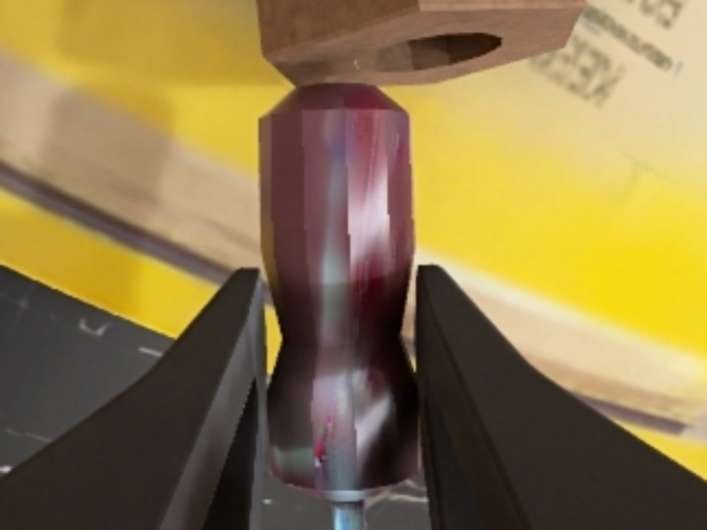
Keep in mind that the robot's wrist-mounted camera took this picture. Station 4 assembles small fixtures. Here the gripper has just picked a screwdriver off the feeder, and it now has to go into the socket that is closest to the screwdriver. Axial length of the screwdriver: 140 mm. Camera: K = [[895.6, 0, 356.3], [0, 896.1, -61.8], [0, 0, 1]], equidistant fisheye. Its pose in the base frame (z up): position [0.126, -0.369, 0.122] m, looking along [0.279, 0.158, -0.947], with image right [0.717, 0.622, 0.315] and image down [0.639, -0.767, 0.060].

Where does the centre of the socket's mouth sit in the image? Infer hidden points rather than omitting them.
[428, 54]
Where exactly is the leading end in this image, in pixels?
[334, 89]
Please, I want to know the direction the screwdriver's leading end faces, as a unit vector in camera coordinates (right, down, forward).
[-0.03, -0.95, 0.31]
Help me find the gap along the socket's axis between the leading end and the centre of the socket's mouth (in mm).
3.7
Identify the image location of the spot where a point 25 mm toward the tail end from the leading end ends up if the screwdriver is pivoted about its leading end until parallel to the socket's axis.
[358, 270]
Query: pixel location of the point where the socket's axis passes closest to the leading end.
[432, 79]
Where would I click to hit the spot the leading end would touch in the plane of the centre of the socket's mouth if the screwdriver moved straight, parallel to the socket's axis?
[331, 63]
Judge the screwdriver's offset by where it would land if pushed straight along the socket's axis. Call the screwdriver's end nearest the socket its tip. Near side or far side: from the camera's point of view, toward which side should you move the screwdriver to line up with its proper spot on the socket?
Far side
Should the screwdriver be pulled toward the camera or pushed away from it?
pushed
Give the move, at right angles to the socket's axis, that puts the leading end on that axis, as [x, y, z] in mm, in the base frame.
[10.2, 9.7, 1.5]
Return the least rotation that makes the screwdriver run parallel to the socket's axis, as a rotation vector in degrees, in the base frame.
[-4, -1, 4]
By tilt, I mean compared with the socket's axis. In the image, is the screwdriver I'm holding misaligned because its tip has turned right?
Yes
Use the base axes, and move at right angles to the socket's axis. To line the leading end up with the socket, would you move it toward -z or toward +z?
+z
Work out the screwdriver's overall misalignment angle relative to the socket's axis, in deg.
6
